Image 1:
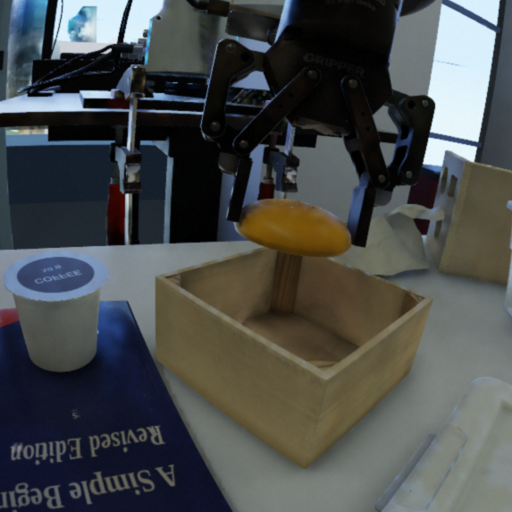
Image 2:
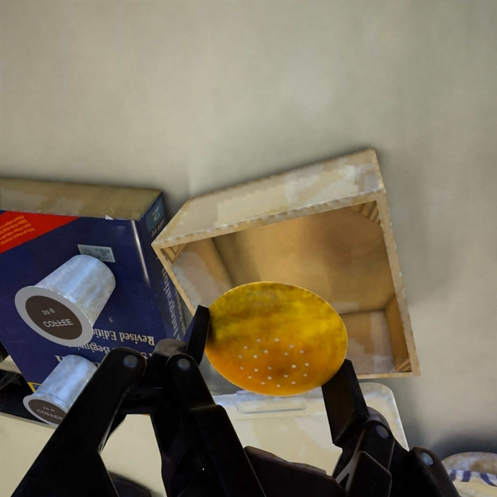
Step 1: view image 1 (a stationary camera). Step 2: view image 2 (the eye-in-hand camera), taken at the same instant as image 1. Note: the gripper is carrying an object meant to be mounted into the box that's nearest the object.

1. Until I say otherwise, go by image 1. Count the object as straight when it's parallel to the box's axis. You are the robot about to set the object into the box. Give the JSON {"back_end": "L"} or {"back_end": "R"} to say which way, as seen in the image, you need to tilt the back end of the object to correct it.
{"back_end": "L"}
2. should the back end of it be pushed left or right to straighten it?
left
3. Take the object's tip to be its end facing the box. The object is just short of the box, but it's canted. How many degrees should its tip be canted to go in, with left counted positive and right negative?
-4°
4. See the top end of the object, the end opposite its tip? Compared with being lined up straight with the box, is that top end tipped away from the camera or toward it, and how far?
Away from the camera, 3 degrees.
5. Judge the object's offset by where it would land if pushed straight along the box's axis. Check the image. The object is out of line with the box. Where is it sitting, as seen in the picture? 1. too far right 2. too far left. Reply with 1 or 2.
2
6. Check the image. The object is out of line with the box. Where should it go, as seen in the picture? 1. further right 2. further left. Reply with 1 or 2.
1
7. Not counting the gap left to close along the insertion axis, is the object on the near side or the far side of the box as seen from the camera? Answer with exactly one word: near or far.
far
